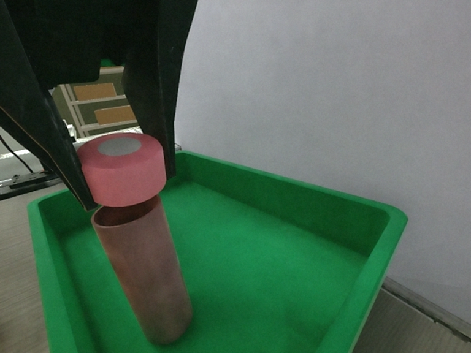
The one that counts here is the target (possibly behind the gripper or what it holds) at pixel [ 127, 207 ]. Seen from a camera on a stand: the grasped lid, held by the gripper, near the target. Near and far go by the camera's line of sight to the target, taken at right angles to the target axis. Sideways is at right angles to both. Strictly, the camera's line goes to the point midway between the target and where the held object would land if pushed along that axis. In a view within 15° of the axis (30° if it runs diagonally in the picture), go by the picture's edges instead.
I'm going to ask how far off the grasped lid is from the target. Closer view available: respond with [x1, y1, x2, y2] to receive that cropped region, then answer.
[50, 100, 220, 270]
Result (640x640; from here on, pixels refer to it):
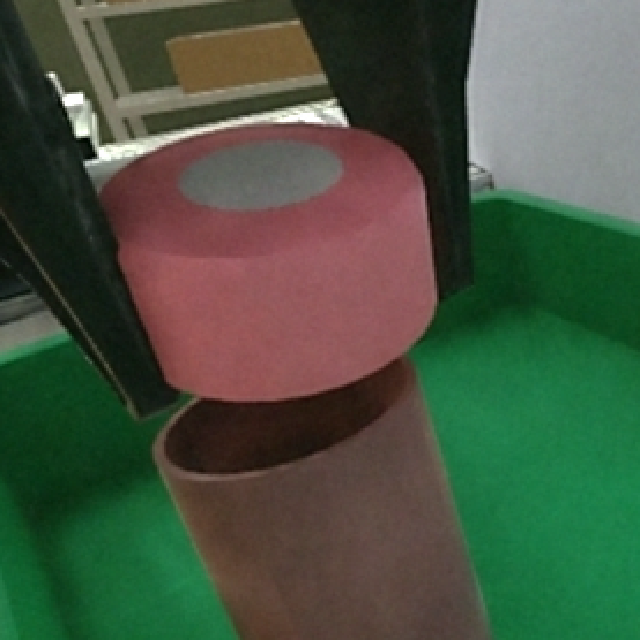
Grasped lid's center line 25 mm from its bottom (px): (263, 173)
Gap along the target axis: 16.0 mm
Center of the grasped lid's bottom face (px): (295, 308)

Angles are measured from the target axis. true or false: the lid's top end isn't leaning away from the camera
true
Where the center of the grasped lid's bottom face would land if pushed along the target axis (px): (324, 390)
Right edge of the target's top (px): (414, 361)

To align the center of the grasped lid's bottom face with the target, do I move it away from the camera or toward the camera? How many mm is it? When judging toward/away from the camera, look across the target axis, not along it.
Toward, 0.6 mm
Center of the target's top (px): (291, 403)

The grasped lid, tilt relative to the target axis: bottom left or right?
Left

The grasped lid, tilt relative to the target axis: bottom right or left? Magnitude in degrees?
Left, 3.9°
